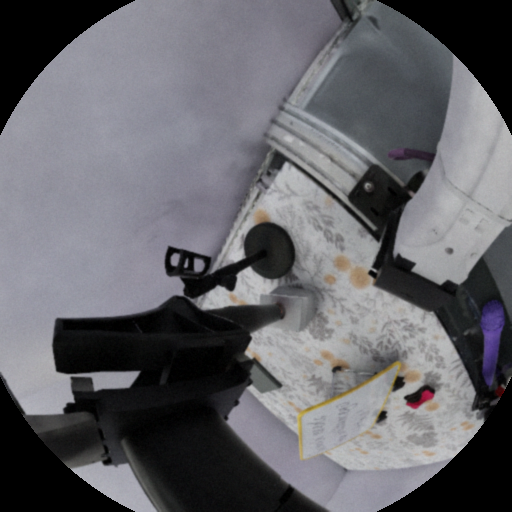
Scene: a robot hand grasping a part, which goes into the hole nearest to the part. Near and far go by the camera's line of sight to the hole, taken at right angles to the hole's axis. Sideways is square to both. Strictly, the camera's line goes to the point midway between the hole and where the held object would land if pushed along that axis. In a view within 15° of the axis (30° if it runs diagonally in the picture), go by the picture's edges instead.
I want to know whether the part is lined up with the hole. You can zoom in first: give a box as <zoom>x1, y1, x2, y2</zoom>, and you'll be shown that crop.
<zoom>210, 260, 310, 360</zoom>
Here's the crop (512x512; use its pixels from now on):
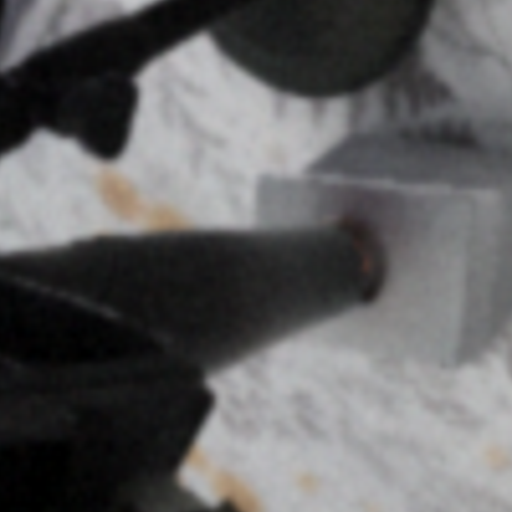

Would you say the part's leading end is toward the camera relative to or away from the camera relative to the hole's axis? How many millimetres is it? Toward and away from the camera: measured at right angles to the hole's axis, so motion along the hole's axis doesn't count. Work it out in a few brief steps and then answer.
Leading end at [333, 268], hole at [340, 264]
Gap along the axis ≈ 2.4 mm
Pushed straight in, it lands at [336, 268]
Its miss has a component of 4.8 px away from the camera
Scale that way ≈ 2.71 px/mm
Offset = 4.8 / 2.71 = 1.8 mm
So: away, 1.8 mm

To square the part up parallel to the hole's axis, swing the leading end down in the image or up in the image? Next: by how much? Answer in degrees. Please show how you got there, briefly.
Leading end at [333, 268]
50 mm back along its center line: [260, 287]
If it were straight, that would be at [263, 287]
The difference has a component of 1.2 px up in the image
At about 3.39 px/mm, that's 1.2 / 3.39 = 0.4 mm
Its back end leans asin(0.4 / 50) = 0° that way
So: 0 degrees

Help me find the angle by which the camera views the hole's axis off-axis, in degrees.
24 degrees
